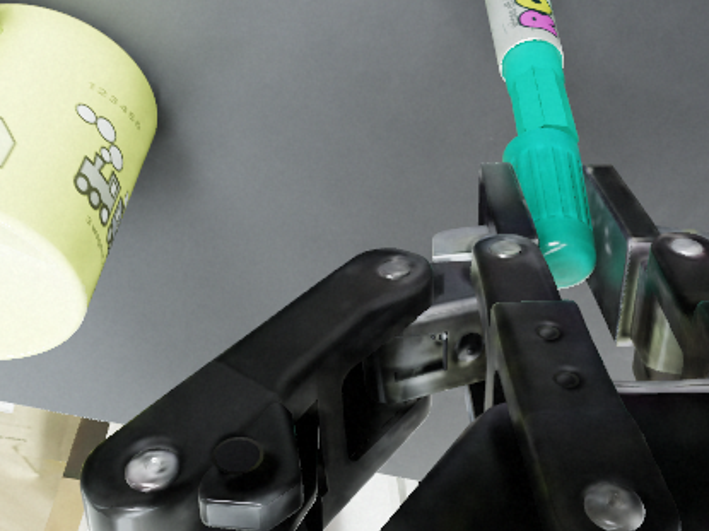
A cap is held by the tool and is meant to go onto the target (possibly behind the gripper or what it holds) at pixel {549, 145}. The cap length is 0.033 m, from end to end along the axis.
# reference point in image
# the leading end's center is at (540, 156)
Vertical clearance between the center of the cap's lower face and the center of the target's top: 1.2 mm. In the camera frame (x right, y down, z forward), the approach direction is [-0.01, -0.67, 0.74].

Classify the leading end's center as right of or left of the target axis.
Left
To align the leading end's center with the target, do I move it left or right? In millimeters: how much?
3 mm right
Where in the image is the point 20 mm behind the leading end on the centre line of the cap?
(551, 222)
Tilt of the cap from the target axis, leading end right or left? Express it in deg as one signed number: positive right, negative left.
1
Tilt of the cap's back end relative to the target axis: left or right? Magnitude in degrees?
1° left
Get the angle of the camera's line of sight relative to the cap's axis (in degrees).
44
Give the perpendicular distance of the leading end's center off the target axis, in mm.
3
